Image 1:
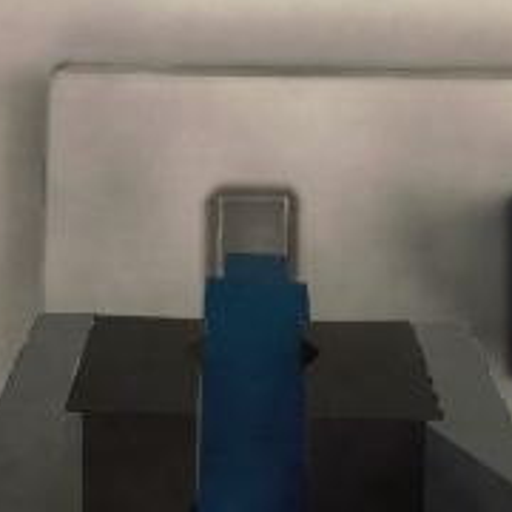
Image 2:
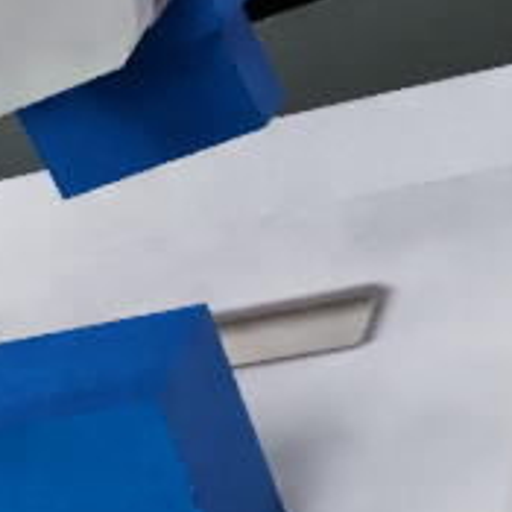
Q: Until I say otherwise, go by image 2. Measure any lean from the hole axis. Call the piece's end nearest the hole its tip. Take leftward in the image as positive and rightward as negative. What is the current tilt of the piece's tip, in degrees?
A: -6°
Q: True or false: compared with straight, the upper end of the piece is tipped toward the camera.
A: False
